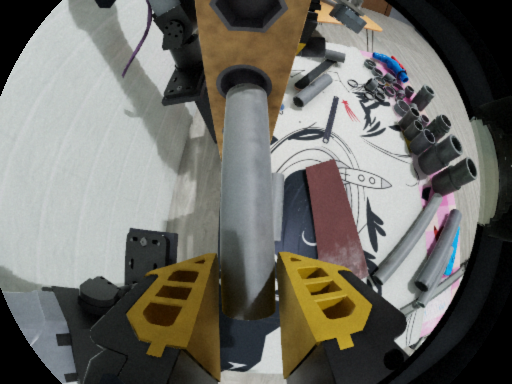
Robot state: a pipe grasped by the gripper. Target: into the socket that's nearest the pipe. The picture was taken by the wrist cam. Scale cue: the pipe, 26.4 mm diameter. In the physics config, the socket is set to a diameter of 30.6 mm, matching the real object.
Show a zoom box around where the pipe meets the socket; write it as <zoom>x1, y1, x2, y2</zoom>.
<zoom>70, 0, 330, 260</zoom>
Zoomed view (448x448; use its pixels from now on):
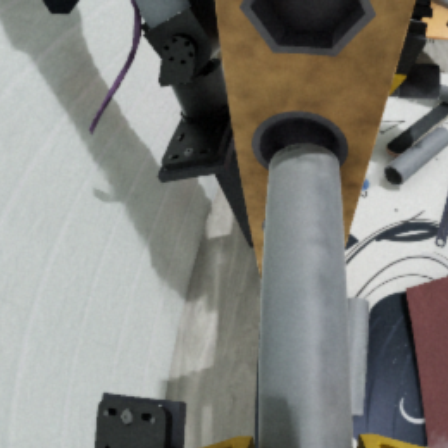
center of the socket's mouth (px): (299, 149)
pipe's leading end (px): (304, 167)
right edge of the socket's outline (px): (339, 155)
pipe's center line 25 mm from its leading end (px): (304, 219)
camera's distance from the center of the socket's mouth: 12.8 cm
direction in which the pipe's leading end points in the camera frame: [-0.02, -0.97, 0.25]
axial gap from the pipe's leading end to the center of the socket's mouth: 5 mm
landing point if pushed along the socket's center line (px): (305, 159)
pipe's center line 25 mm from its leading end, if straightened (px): (297, 218)
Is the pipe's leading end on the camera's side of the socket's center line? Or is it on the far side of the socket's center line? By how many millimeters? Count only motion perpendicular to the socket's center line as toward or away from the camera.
5 mm to the far side
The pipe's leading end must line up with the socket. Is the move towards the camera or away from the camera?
towards
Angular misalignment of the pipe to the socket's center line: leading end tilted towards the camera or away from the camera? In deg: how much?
1° towards
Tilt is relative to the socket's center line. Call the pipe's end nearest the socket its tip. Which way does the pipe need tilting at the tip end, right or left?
Right
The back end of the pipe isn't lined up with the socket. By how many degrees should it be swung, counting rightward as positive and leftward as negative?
-5°
